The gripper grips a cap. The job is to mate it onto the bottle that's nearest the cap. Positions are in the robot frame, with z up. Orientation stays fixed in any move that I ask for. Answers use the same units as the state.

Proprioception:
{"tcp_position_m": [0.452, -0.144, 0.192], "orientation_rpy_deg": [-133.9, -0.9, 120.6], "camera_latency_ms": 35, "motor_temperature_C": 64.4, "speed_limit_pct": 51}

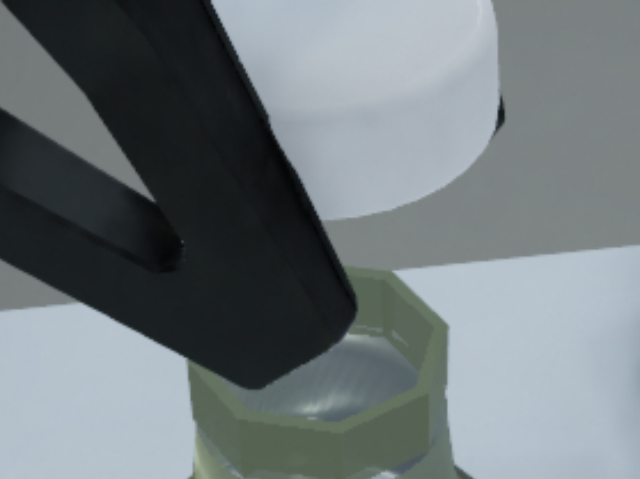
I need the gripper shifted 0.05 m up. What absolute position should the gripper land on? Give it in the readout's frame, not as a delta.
[0.452, -0.144, 0.242]
